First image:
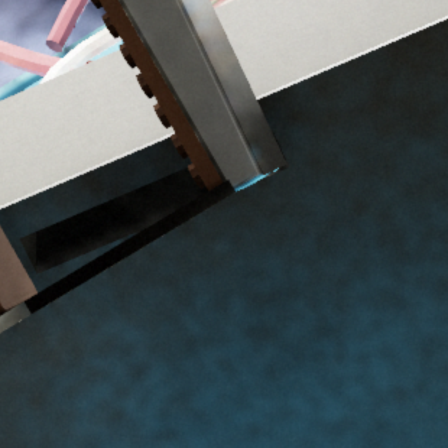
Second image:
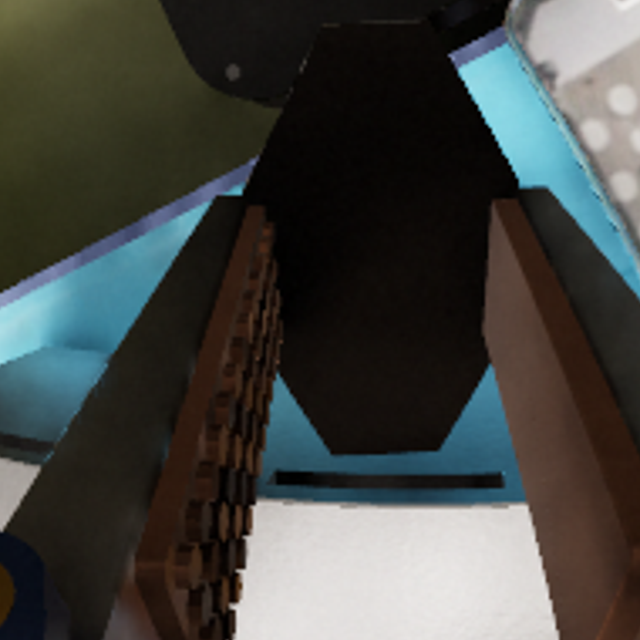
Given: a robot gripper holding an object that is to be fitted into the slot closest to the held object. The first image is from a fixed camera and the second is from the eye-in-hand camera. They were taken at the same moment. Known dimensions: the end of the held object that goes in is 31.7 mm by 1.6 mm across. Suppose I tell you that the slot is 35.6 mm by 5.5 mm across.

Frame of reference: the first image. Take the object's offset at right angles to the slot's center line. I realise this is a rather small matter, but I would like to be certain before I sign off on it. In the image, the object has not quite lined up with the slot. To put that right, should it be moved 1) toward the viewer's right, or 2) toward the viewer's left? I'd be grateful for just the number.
2
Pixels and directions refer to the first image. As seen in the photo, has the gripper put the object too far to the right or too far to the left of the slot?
It has put it too far to the right.
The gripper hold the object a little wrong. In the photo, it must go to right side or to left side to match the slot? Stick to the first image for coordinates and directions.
Left side
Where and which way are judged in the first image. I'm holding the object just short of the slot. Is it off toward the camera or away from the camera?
It's off away from the camera.
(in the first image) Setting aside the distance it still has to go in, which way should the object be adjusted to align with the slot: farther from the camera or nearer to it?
Nearer
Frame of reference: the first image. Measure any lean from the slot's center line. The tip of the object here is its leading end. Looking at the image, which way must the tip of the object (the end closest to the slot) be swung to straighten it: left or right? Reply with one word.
left
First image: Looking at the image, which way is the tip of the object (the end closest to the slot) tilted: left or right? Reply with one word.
right
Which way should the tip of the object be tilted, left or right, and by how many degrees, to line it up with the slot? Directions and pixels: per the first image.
Left, 9 degrees
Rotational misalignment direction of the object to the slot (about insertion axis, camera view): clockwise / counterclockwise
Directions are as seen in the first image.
counterclockwise
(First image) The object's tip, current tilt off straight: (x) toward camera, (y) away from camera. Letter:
y
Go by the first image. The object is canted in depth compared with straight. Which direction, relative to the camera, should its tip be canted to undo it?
Toward the camera
